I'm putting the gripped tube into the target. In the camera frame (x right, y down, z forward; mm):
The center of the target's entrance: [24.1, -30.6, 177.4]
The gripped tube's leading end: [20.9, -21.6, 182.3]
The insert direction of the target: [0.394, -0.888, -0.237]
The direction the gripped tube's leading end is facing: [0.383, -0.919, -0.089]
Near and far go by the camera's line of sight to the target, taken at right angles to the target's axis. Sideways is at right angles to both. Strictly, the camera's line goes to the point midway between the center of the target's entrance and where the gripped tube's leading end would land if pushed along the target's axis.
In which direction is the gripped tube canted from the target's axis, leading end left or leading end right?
Left
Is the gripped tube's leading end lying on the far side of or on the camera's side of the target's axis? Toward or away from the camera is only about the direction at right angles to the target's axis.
Far side
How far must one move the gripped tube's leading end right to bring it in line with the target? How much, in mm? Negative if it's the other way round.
-0.6
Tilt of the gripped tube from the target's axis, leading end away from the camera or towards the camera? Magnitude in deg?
Away, 8 degrees
